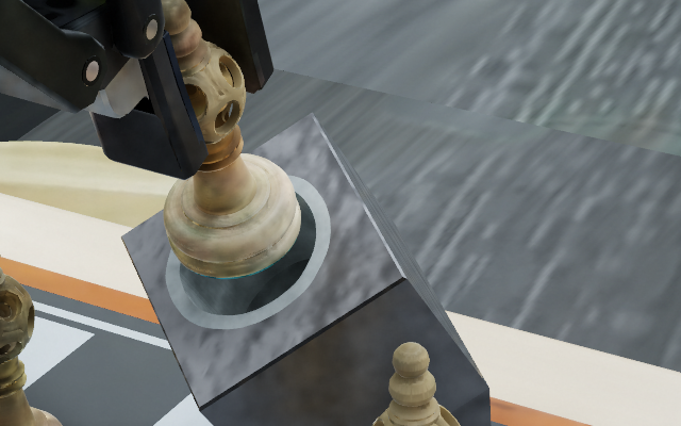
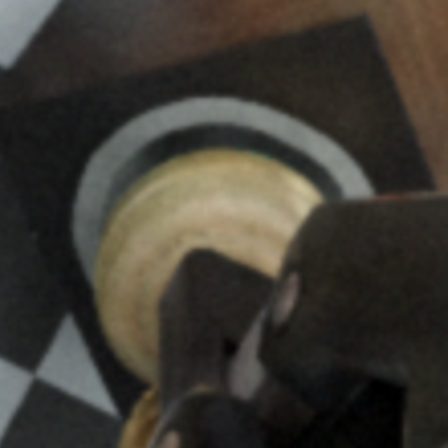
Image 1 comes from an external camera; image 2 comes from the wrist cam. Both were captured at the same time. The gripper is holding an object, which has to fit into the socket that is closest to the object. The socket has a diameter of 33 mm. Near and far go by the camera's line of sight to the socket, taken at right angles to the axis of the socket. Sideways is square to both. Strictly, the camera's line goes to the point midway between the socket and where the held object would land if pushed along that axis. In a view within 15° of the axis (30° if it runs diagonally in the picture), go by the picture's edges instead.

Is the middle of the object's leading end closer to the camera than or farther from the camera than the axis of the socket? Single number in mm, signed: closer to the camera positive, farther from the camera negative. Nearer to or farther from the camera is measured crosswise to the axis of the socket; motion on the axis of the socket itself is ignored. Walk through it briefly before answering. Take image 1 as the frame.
Image 1: leading end at [237, 230], socket at [247, 249]
Image 2: leading end at [220, 255], socket at [229, 242]
Let g be the gap along the axis, d the offset away from image 1's camera, and s the offset to the right in image 1
s ≈ 1.0 mm
In image 1 it looks 4.5 mm out along the axis: 0.68 g + 0.74 d = 4.5
In image 2 it looks 1.8 mm out along the axis: 0.58 g - 0.51 d - 0.64 s = 1.8
Solving: g = 5.3 mm, d = 1.2 mm
Final answer: -1.2
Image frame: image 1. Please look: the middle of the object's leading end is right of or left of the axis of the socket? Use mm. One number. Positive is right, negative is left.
1.0
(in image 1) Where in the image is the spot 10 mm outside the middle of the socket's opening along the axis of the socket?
[226, 225]
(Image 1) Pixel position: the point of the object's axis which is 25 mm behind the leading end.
[213, 152]
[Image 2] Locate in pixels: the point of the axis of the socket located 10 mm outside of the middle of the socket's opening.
[209, 287]
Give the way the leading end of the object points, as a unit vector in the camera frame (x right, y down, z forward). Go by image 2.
[-0.08, -0.28, 0.96]
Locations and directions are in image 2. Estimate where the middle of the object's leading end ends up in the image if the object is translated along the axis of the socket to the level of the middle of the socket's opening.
[230, 231]
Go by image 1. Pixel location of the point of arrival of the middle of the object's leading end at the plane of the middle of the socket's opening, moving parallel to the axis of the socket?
[247, 243]
